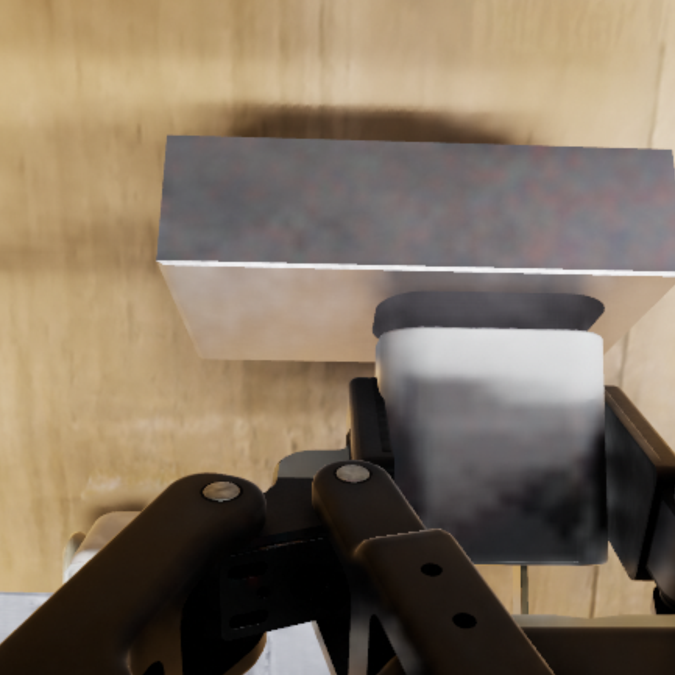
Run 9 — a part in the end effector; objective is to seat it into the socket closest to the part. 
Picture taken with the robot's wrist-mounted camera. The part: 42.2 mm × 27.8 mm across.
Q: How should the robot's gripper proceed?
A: Tilt the part's back end 9° toward the viewer, pivoting on its leading end. Then slide it straight in.
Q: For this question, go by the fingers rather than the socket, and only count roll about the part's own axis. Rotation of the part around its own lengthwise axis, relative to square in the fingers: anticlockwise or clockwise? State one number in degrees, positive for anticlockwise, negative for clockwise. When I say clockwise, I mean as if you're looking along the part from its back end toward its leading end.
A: 0
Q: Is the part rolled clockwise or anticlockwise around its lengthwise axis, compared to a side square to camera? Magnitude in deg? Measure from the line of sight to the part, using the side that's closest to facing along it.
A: clockwise, 12°
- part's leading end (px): [484, 342]
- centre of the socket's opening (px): [484, 322]
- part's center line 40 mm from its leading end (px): [486, 549]
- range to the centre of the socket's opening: 16.2 cm
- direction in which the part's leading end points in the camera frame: [0.01, -0.99, 0.12]
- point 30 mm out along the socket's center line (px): [490, 471]
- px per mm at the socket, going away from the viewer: 1.9
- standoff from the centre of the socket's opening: 4.3 mm
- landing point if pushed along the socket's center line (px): [483, 321]
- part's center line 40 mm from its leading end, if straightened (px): [493, 548]
